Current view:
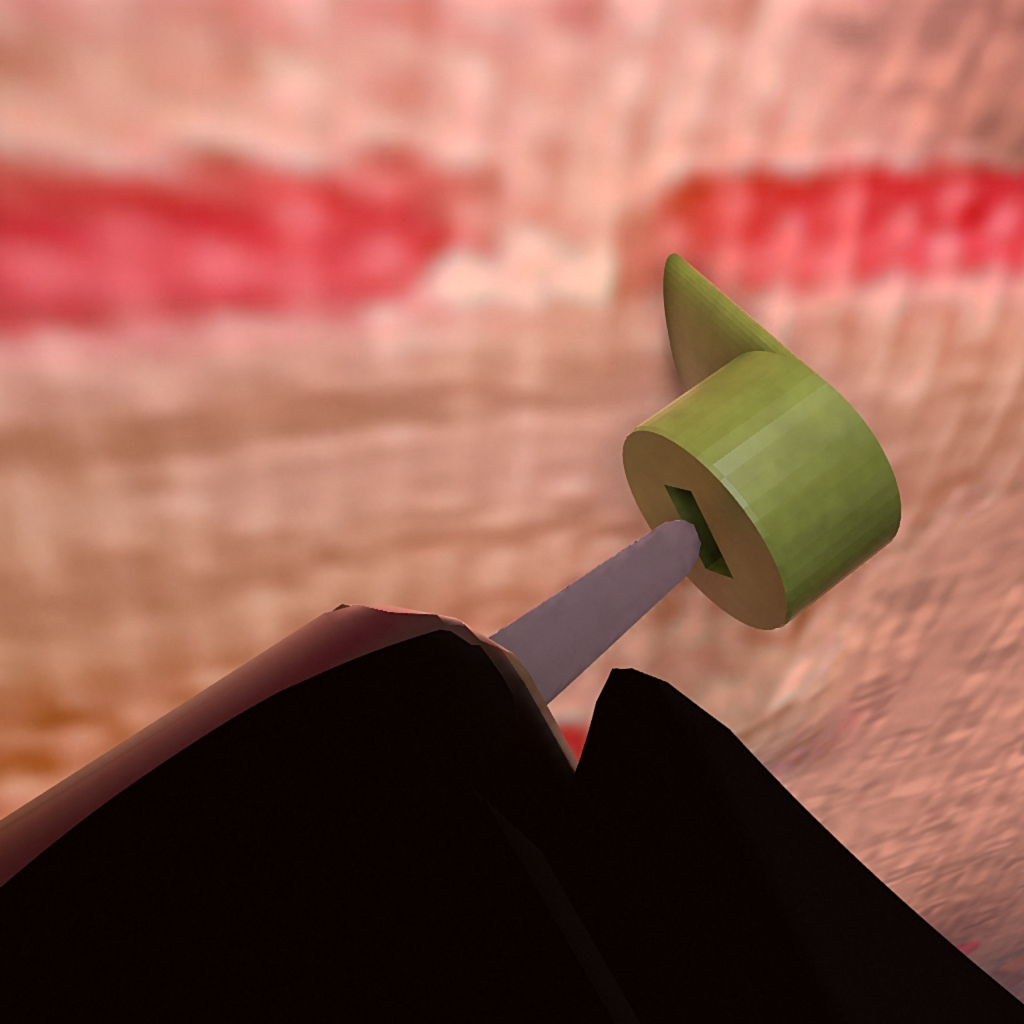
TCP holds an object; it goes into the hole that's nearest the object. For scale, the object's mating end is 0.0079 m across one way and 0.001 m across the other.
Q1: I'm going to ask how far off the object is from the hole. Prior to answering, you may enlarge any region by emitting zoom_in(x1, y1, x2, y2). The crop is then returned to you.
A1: zoom_in(420, 320, 850, 750)
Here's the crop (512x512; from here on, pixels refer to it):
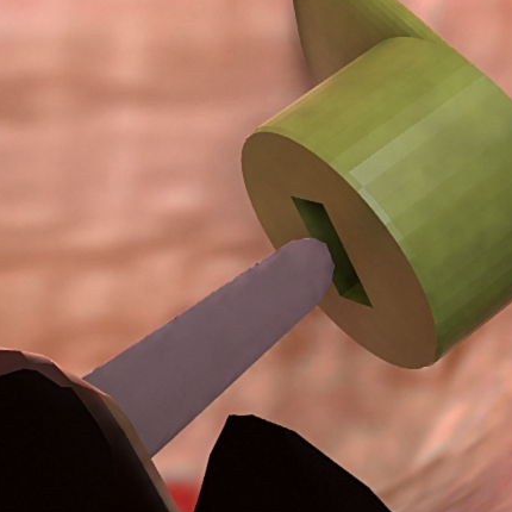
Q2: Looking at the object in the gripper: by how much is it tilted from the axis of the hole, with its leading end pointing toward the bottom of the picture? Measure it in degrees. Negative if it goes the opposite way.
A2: 0
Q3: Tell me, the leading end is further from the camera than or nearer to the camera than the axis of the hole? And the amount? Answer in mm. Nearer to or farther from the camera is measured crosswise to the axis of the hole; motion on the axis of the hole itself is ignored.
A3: Nearer, 5.3 mm
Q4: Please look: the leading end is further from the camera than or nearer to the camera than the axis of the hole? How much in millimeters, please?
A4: Nearer, 5.3 mm
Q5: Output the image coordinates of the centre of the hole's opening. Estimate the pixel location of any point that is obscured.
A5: (332, 252)
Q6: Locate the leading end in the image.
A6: (330, 252)
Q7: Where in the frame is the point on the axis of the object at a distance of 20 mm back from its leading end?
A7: (165, 374)
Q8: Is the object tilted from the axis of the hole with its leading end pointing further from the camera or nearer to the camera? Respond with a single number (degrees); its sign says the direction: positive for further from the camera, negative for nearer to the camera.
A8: 7
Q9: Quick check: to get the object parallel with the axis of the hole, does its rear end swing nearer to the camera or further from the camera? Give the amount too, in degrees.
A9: Further, 7 degrees
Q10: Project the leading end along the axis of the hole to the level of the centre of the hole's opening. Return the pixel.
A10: (348, 239)
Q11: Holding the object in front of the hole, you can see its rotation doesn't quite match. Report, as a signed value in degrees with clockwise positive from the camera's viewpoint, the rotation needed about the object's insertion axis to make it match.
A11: +6 degrees
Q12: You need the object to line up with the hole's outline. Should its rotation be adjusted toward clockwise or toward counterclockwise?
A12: It should be adjusted toward clockwise.
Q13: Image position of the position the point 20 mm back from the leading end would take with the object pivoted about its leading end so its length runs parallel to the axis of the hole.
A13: (160, 378)
